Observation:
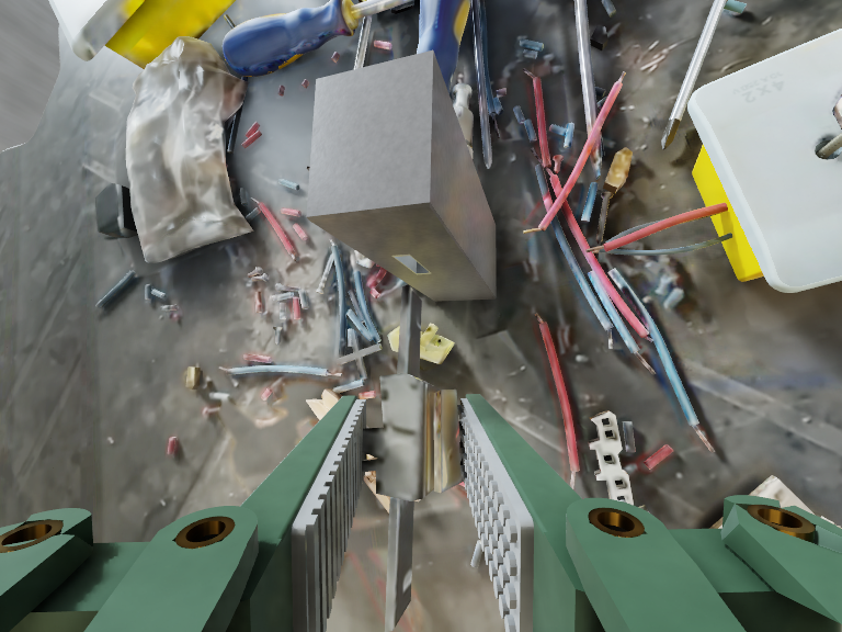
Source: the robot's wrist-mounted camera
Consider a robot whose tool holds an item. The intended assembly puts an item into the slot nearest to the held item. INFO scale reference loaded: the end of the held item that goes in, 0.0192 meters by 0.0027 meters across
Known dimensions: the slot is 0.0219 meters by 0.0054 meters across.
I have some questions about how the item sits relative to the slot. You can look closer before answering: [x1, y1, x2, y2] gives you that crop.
[180, 150, 530, 500]
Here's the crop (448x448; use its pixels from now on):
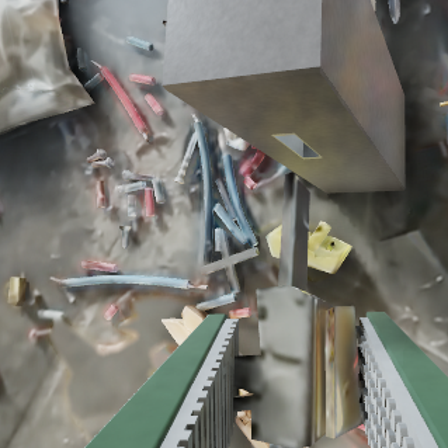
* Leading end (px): (298, 182)
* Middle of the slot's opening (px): (299, 147)
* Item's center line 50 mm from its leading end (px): (293, 371)
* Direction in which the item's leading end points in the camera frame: [0.02, -0.97, 0.26]
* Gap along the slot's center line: 8.8 mm
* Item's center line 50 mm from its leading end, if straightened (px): (293, 368)
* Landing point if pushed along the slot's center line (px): (299, 152)

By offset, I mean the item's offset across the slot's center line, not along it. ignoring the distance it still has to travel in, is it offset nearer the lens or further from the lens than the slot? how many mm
further from the lens, 5.1 mm

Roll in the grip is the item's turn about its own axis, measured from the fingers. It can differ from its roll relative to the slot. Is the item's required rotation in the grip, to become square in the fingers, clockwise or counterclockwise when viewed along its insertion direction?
Clockwise

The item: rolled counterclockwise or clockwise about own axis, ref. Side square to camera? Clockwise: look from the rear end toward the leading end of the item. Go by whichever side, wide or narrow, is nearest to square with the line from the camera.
Counterclockwise

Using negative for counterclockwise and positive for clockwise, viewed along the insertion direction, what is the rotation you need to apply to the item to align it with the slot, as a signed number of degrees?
-4°

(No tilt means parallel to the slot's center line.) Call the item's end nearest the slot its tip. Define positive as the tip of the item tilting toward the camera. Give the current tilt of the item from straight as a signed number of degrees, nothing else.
-7

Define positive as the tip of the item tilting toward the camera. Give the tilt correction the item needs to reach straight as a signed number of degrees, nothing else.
7
